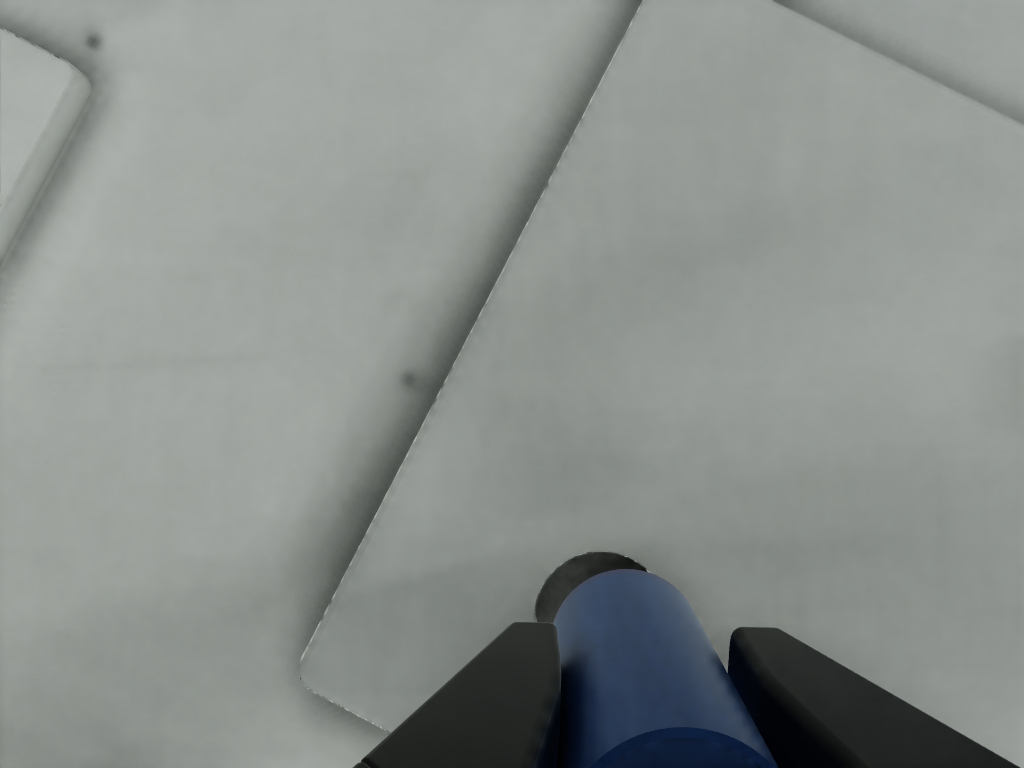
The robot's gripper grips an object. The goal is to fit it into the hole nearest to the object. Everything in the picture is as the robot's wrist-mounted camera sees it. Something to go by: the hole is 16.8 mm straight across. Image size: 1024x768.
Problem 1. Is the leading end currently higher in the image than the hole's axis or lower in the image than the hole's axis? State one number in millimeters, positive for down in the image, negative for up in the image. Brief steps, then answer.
Leading end at (625, 641), hole at (601, 619)
Gap along the axis ≈ 22.3 mm
Pushed straight in, it lands at (612, 612)
Its miss has a component of 6.5 px up in the image
Scale that way ≈ 8.02 px/mm
Offset = 6.5 / 8.02 = 0.8 mm
Answer: -0.8
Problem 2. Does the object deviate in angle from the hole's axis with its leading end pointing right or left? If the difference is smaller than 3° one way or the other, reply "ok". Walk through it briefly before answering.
Leading end at (625, 641)
30 mm back along its center line: (657, 740)
If it were straight, that would be at (651, 701)
The difference has a component of 5.8 px right
At about 12.18 px/mm, that's 5.8 / 12.18 = 0.5 mm
Its tail end leans asin(0.5 / 30) = 1° that way, so its leading end points left
Answer: ok
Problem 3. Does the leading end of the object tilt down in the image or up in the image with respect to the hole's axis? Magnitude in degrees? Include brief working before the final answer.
Leading end at (625, 641)
30 mm back along its center line: (657, 740)
If it were straight, that would be at (651, 701)
The difference has a component of 40.3 px down in the image
At about 12.31 px/mm, that's 40.3 / 12.31 = 3.3 mm
Its tail end leans asin(3.3 / 30) = 6° that way, so its leading end points up in the image
Answer: 6° up
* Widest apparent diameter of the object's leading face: 150 px
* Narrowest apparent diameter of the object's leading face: 146 px
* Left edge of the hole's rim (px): (533, 619)
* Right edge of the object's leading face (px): (700, 641)
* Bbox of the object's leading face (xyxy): [550, 567, 700, 715]
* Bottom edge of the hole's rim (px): (601, 687)
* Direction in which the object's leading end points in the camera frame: [0.01, -0.06, 1.00]
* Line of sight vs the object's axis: 16°
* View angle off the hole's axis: 9°
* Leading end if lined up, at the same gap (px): (612, 649)
